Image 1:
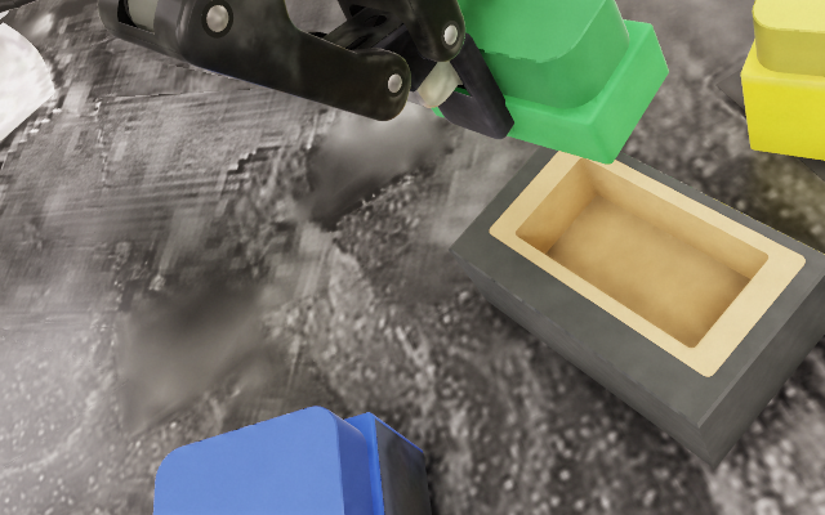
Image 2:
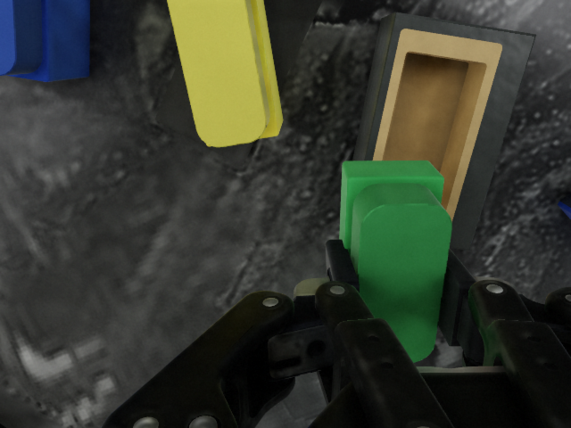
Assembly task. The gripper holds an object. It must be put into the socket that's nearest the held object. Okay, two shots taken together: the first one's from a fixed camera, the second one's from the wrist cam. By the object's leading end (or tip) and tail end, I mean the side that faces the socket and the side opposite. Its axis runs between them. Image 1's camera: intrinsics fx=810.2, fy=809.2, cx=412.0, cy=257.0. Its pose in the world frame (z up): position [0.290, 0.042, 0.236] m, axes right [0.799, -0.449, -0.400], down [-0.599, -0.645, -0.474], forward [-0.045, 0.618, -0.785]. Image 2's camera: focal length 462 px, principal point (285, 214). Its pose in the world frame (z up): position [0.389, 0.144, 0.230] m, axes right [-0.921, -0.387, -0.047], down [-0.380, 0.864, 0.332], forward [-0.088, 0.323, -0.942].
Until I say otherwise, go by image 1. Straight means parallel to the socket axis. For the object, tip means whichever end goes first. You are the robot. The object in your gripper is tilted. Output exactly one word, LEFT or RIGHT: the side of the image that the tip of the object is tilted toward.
RIGHT
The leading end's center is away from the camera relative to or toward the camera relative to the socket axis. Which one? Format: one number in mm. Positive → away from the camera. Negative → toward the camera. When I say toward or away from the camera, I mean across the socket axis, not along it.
39.7
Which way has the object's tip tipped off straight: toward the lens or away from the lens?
Toward the lens, by 2°.
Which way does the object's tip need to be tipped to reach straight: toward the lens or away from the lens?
Away from the lens, by 2°.
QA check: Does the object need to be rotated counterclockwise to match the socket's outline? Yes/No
No
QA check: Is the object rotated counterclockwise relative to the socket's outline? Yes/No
Yes
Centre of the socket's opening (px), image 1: (632, 244)
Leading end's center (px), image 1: (543, 94)
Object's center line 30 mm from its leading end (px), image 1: (501, 21)
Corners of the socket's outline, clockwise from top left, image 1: (581, 156), (771, 256), (692, 350), (513, 234)
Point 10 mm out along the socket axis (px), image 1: (625, 226)
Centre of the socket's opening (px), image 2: (426, 137)
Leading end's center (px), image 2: (379, 239)
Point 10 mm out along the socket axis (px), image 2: (433, 142)
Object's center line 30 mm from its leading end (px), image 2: (396, 280)
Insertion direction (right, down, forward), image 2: [0.05, -0.33, 0.94]
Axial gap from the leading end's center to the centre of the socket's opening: 27.4 mm
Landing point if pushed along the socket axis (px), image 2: (370, 215)
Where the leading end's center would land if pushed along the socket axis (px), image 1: (567, 150)
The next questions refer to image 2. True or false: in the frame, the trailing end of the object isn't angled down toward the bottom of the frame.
False
